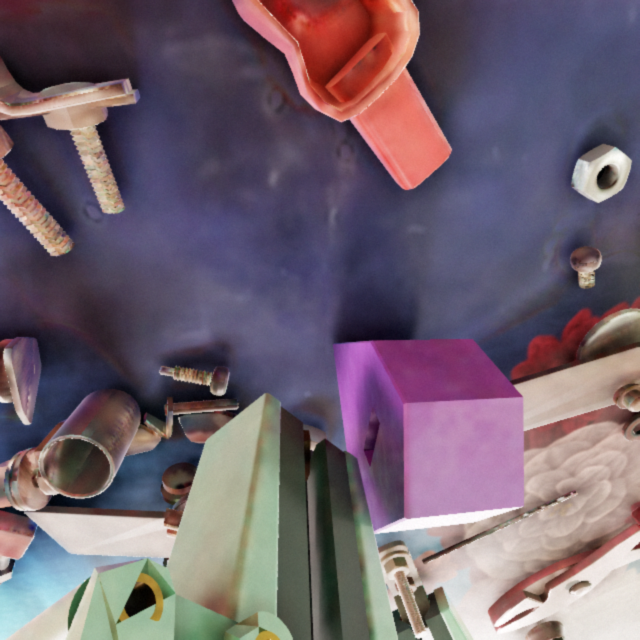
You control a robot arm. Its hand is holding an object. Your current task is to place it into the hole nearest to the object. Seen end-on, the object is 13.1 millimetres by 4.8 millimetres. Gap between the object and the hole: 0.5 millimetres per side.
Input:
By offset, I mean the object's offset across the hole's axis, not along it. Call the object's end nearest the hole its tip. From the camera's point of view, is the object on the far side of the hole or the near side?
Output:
The far side

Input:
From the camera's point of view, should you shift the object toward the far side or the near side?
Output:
The near side

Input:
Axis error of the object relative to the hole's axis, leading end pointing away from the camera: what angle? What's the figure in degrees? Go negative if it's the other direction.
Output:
-6.0

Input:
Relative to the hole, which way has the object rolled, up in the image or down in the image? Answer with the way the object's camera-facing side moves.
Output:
Up

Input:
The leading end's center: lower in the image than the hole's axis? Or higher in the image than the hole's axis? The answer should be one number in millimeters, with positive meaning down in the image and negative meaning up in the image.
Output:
+3.3
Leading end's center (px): [309, 455]
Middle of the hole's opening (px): [371, 437]
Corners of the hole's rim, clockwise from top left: [372, 406], [379, 423], [370, 467], [363, 450]
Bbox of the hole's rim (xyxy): [363, 406, 379, 467]
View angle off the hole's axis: 71.4 degrees
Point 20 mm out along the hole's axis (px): [289, 442]
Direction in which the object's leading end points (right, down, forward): [0.99, -0.03, 0.13]
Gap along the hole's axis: 13.8 mm
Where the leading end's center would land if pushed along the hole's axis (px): [362, 452]
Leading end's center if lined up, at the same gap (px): [315, 441]
